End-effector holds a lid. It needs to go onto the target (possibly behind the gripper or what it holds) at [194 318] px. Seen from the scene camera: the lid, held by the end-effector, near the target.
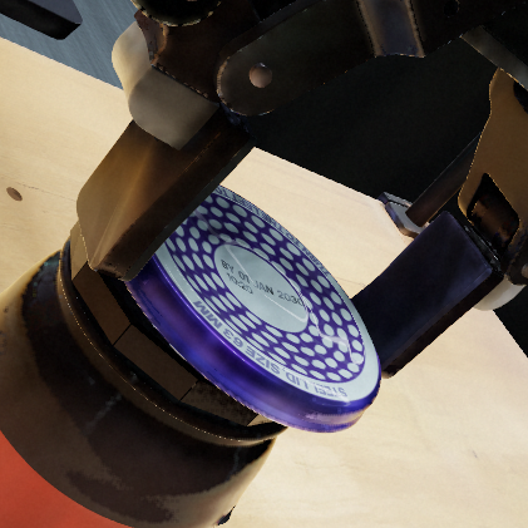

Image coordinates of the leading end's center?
[245, 305]

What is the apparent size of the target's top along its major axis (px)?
289 px

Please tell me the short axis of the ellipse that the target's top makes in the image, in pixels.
141 px

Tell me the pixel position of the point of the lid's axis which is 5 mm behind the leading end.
[260, 289]

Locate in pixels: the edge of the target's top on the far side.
[236, 274]

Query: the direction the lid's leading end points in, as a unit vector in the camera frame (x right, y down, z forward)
[-0.66, 0.64, 0.38]

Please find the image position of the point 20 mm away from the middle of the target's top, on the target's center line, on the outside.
[251, 254]

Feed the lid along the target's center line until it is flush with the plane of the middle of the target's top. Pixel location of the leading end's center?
[214, 338]

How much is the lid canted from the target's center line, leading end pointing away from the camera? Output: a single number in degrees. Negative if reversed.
-1.0

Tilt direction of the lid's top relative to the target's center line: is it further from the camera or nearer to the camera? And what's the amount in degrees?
further, 1.0 degrees

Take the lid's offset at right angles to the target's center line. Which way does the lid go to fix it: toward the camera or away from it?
Away from the camera, 1 mm.

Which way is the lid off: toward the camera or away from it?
Toward the camera, 1 mm.

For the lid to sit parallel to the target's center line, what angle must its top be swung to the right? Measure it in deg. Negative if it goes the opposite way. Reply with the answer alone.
-0.7
